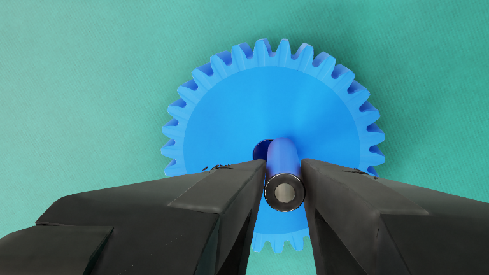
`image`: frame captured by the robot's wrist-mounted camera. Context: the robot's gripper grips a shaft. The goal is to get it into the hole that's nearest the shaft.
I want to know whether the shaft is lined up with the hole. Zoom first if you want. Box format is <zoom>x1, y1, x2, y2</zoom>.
<zoom>210, 90, 330, 210</zoom>
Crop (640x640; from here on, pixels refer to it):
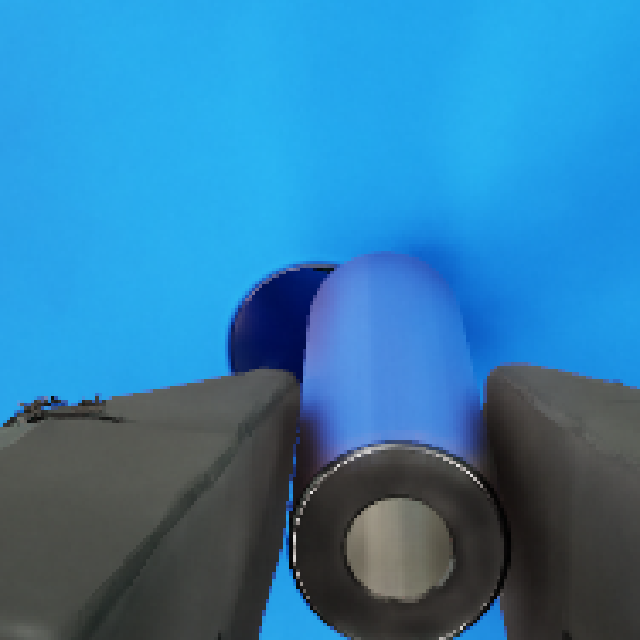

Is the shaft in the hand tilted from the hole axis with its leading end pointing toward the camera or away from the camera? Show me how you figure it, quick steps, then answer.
If it were straight, the shaft would be seen about 18° from end-on
It's seen about 13° from end-on
Its rear end leans 18 - 13 = 5° toward the camera, so its leading end points away from the camera
So: away

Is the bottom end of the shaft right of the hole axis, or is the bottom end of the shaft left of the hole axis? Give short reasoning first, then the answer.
Leading end at [384, 324], hole at [318, 350]
Gap along the axis ≈ 1.8 mm
Pushed straight in, it lands at [385, 317]
Its miss has a component of 63.8 px right
Scale that way ≈ 12.4 px/mm
Offset = 63.8 / 12.4 = 5.1 mm
So: right

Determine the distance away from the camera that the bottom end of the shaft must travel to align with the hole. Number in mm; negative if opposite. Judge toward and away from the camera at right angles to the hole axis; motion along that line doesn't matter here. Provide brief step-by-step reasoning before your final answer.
Leading end at [384, 324], hole at [318, 350]
Gap along the axis ≈ 1.8 mm
Pushed straight in, it lands at [385, 317]
Its miss has a component of 37.8 px toward the camera
Scale that way ≈ 11.68 px/mm
Offset = 37.8 / 11.68 = 3.2 mm
So: 3.2

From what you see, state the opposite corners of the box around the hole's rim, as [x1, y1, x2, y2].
[233, 268, 404, 429]

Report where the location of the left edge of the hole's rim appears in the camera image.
[232, 342]

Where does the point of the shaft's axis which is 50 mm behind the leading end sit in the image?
[397, 529]

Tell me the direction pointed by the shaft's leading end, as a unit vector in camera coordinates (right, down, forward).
[0.08, -0.19, 0.98]

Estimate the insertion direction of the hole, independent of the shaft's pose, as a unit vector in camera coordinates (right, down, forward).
[0.11, -0.27, 0.96]

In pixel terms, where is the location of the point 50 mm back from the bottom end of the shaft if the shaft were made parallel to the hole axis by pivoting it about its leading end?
[375, 595]

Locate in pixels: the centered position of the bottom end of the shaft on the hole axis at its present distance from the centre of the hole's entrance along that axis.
[317, 357]
